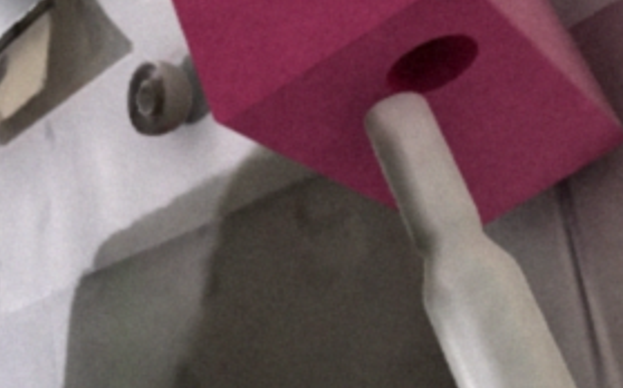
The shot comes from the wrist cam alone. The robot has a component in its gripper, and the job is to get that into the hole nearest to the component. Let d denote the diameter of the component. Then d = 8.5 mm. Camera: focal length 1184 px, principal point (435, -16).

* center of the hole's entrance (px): (432, 65)
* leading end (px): (393, 109)
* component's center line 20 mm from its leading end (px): (480, 305)
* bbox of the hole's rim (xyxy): [385, 34, 478, 95]
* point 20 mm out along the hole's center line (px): (524, 254)
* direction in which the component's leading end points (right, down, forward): [-0.38, -0.76, 0.53]
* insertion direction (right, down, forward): [-0.39, -0.76, 0.52]
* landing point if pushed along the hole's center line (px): (383, 87)
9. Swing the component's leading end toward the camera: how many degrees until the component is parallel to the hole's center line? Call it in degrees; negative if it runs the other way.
1
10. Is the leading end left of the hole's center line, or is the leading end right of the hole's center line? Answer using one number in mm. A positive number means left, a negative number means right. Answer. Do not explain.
5.0
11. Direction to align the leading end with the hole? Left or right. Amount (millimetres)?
right, 5.0 mm
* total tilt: 1 deg
